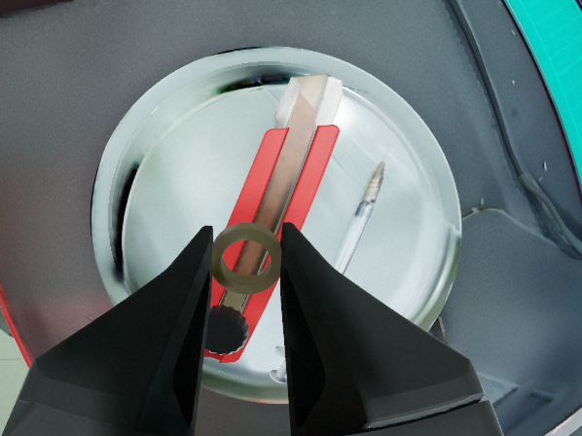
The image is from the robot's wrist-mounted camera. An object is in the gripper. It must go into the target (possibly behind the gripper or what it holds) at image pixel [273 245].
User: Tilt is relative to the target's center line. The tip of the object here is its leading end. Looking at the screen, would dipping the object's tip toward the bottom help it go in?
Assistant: Yes

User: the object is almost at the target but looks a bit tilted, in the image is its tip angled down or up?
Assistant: its tip is angled up.

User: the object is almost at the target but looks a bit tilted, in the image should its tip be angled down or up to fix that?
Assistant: its tip should be angled down.

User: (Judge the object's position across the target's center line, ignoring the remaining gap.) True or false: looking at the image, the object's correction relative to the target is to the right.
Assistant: True

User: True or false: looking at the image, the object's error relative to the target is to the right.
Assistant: False

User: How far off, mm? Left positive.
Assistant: 8.6 mm

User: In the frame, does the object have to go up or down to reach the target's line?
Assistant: It has to go down in the frame.

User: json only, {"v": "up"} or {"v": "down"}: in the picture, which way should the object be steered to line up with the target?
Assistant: {"v": "down"}

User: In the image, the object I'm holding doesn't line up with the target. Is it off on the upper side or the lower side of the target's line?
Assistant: upper
